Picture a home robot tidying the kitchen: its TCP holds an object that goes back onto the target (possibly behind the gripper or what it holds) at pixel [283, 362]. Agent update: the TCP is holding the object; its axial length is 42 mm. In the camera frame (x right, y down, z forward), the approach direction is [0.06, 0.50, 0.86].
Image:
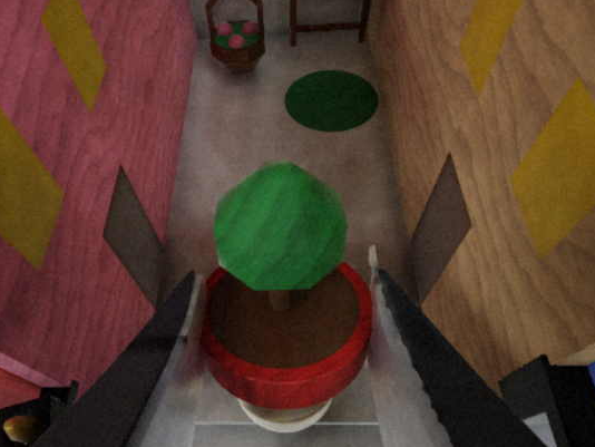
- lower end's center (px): (283,331)
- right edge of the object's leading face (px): (367,326)
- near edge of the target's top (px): (287,421)
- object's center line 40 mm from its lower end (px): (278,180)
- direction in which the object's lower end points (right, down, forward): [0.06, 0.72, 0.69]
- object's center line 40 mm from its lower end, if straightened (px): (277,231)
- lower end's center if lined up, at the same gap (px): (281,338)
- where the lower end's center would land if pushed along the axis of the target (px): (285,356)
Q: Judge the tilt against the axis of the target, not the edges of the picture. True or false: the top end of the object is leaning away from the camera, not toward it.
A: True
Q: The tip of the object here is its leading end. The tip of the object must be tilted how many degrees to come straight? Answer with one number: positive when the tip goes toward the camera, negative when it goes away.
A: -16.0°
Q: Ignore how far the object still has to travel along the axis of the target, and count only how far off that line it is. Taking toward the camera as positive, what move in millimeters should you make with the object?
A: 1.7 mm
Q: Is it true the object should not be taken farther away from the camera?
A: Yes
